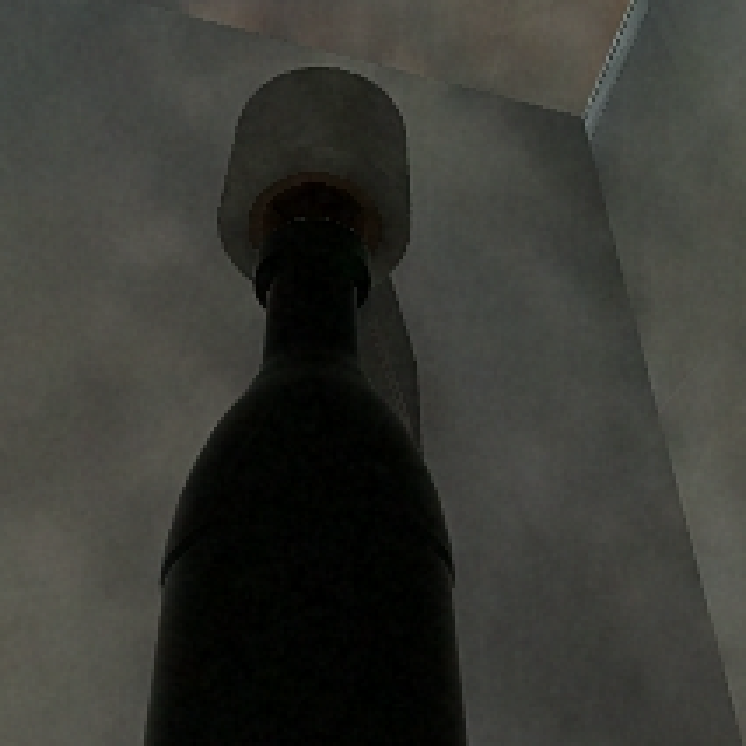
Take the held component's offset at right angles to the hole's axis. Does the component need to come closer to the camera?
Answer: No.

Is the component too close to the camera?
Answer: Yes.

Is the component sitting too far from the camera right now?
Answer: No

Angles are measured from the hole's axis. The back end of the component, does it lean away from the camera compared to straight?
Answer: Yes

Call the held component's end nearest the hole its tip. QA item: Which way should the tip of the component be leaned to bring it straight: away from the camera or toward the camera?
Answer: The tip should be leaned 6° away from the camera.

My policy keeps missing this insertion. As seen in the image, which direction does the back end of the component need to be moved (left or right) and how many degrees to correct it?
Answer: Left, 3 degrees
